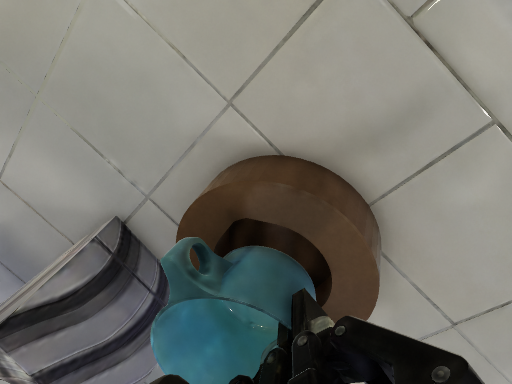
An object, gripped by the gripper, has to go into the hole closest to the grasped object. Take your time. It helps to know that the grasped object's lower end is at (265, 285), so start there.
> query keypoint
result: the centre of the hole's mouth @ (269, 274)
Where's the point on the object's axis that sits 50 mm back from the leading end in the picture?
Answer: (241, 344)
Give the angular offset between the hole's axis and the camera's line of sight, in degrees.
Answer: 44 degrees
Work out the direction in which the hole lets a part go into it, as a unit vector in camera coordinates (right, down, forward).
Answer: [0.30, -0.47, 0.83]
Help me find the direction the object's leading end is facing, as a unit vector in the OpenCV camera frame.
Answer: [0.29, -0.46, 0.84]
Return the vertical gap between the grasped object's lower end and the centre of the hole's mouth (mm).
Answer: 3.0 mm
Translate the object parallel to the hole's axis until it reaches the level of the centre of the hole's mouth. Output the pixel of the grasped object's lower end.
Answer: (266, 282)
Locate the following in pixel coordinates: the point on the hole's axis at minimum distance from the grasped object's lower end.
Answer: (268, 277)
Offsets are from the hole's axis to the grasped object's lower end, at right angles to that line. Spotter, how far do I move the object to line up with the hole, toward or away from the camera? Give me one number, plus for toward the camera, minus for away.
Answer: +8.0 mm
